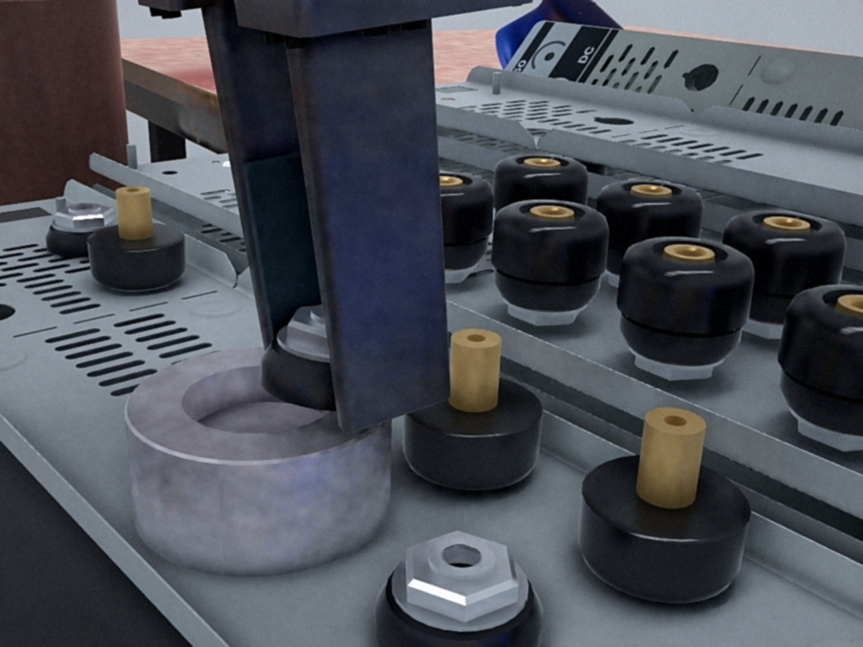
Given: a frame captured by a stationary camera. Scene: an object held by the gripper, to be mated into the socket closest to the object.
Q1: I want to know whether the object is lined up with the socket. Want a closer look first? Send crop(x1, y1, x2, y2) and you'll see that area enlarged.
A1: crop(60, 120, 580, 640)
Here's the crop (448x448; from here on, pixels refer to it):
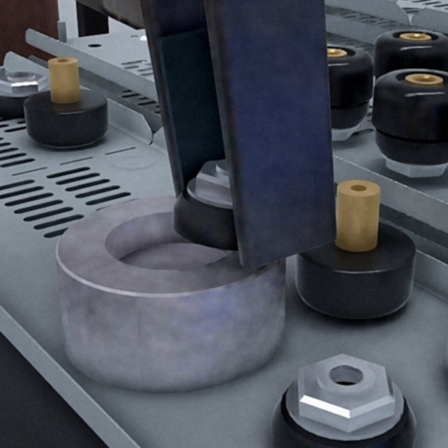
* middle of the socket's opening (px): (173, 238)
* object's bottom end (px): (236, 226)
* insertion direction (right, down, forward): [-0.03, 0.93, 0.37]
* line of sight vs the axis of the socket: 64 degrees
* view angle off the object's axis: 69 degrees
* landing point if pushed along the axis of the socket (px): (236, 245)
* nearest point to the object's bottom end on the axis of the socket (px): (172, 219)
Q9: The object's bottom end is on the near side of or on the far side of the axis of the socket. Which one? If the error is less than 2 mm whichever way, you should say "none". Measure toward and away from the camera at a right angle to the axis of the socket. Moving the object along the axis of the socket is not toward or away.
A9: near side
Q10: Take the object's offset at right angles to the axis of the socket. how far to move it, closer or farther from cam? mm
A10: farther, 5 mm
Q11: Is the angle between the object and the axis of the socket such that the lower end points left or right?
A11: left
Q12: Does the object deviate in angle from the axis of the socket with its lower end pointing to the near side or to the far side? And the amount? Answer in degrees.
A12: 3 degrees to the near side
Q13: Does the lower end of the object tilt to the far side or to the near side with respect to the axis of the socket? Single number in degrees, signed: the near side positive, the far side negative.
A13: 3
